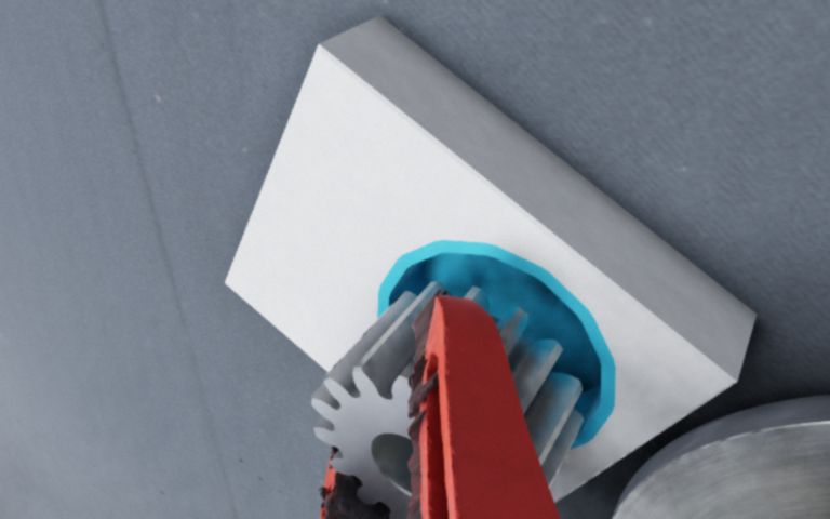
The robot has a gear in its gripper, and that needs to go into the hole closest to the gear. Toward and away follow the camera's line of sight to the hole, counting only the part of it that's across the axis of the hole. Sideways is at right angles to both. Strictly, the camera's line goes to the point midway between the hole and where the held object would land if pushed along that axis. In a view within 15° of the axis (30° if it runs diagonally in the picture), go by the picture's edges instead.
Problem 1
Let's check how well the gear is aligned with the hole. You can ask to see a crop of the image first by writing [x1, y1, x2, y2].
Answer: [390, 99, 810, 519]
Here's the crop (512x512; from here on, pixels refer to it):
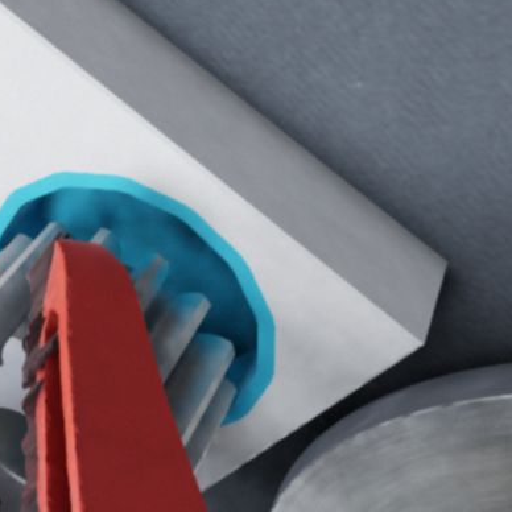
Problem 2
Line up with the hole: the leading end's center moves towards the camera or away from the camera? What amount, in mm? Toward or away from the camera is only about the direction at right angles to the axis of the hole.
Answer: 1.9 mm towards
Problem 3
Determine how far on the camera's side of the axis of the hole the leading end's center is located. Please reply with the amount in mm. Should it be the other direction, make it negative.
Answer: -1.9
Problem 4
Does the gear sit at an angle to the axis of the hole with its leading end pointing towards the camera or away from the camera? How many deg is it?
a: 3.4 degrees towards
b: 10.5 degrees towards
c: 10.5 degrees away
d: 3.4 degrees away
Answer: a
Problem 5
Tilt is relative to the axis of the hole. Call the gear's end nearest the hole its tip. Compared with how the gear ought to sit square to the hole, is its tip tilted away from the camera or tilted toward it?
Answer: Toward it
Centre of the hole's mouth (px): (118, 311)
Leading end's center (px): (108, 333)
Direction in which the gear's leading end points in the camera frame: [0.51, -0.53, 0.68]
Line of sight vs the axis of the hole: 46.3 degrees
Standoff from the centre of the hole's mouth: 3.2 mm
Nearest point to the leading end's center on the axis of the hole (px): (109, 323)
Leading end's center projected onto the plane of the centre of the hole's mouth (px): (117, 321)
